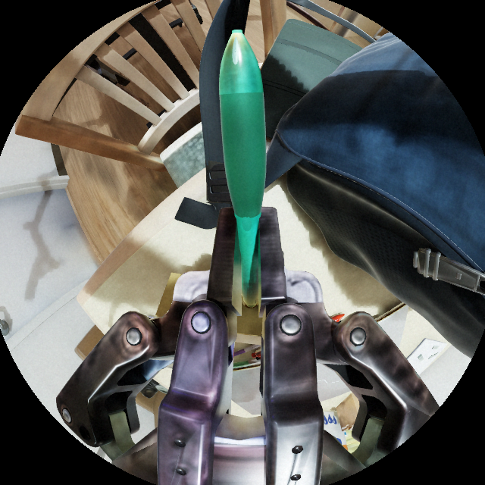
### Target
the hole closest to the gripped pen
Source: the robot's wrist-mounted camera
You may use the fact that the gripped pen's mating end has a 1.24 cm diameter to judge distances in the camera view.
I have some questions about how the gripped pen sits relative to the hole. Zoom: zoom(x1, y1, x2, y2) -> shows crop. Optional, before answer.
zoom(190, 250, 290, 350)
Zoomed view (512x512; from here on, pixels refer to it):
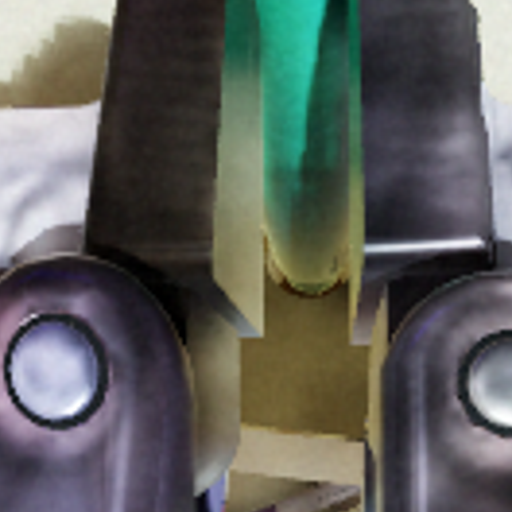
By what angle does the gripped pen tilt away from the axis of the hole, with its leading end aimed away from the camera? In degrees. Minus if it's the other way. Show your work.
If it were straight, the gripped pen would be seen about 21° from end-on
It's seen about 21° from end-on
Its back end leans 21 - 21 = 0°
So: 0
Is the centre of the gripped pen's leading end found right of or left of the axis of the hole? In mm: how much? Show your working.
Leading end at (312, 270), hole at (310, 257)
Gap along the axis ≈ 3.7 mm
Pushed straight in, it lands at (312, 279)
Its miss has a component of 1.4 px right
Scale that way ≈ 6.65 px/mm
Offset = 1.4 / 6.65 = 0.2 mm
So: Right, 0.2 mm
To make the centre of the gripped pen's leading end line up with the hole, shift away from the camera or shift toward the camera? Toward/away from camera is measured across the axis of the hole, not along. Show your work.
Leading end at (312, 270), hole at (310, 257)
Gap along the axis ≈ 3.7 mm
Pushed straight in, it lands at (312, 279)
Its miss has a component of 22.4 px toward the camera
Scale that way ≈ 6.07 px/mm
Offset = 22.4 / 6.07 = 3.7 mm
So: Away
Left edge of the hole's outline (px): (266, 258)
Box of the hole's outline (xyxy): [266, 218, 354, 297]
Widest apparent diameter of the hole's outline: 88 px
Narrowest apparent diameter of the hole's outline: 79 px
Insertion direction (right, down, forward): [0.05, 0.65, 0.75]
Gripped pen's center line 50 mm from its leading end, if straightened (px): (308, 86)
